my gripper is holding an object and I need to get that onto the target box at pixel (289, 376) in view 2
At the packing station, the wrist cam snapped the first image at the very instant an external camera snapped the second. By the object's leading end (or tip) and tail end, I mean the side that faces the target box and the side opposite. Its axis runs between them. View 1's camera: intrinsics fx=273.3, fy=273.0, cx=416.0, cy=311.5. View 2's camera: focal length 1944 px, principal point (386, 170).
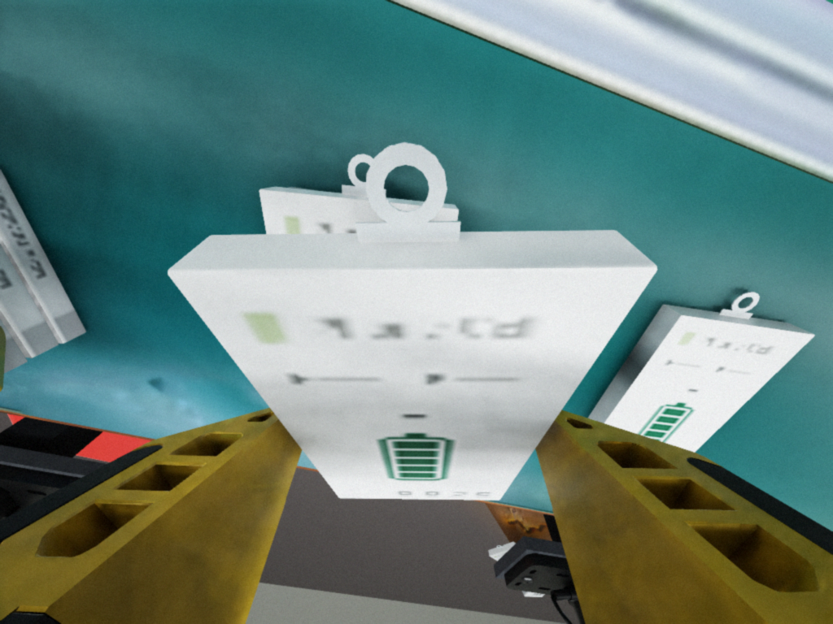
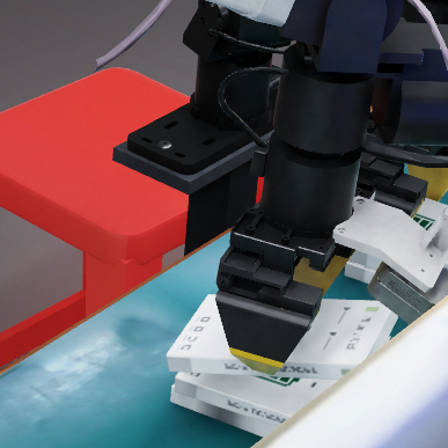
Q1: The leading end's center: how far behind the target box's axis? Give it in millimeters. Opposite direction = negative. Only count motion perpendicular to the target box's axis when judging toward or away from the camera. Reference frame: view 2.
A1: -28.6

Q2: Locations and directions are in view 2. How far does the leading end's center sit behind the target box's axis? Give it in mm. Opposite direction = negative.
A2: -28.6

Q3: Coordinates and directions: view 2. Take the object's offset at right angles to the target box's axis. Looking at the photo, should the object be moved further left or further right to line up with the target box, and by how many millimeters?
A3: Further right, 5.1 mm

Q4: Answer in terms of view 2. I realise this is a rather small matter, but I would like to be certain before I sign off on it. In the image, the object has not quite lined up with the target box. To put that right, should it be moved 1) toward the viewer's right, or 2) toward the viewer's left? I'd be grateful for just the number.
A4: 1

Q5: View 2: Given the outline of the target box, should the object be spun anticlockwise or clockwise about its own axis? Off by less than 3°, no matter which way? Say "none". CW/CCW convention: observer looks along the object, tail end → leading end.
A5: Clockwise

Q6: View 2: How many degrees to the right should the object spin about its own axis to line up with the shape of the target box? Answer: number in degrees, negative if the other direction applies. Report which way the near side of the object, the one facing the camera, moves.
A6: -6

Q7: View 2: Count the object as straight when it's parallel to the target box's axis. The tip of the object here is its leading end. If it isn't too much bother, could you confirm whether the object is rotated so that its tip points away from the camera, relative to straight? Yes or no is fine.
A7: No

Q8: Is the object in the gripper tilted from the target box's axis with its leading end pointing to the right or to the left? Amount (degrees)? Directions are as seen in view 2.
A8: Right, 13°

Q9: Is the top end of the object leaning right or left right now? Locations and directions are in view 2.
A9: Left
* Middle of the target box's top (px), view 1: (360, 339)
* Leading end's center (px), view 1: (416, 405)
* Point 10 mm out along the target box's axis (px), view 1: (356, 351)
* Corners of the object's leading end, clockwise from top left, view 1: (209, 233), (617, 228), (495, 470), (344, 469)
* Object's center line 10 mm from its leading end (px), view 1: (416, 433)
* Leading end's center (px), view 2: (284, 344)
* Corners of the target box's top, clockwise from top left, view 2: (226, 319), (401, 377), (357, 438), (174, 376)
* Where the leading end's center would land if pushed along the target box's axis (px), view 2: (278, 400)
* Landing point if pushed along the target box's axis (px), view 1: (418, 335)

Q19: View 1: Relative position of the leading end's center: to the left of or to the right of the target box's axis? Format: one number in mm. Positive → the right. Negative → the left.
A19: +27.8

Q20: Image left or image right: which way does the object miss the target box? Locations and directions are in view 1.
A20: Image right
